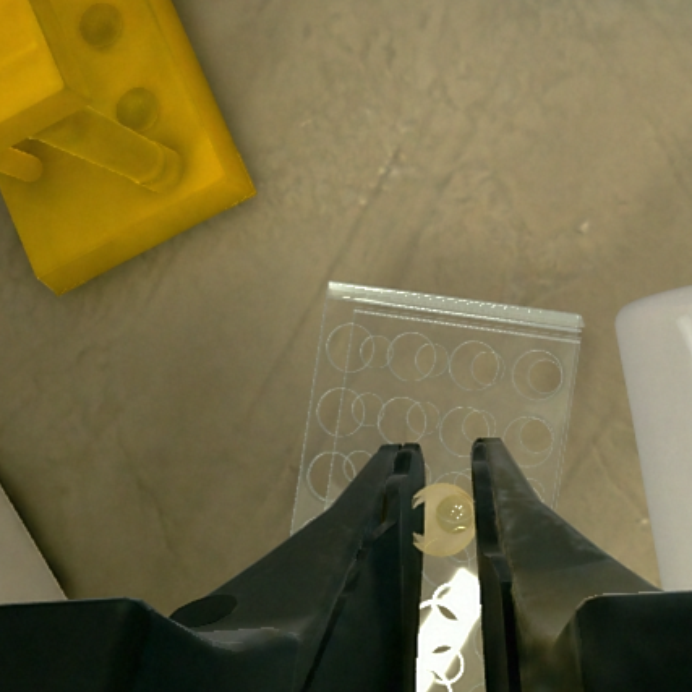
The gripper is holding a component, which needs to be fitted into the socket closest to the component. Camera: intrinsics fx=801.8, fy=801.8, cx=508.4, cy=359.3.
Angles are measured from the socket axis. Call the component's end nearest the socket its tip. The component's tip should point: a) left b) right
b
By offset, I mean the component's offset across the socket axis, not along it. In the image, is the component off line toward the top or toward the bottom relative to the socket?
Toward the bottom
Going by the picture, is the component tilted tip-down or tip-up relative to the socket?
tip-down
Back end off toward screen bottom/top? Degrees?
Toward screen top, 8°
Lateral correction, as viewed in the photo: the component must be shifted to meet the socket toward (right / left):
Left
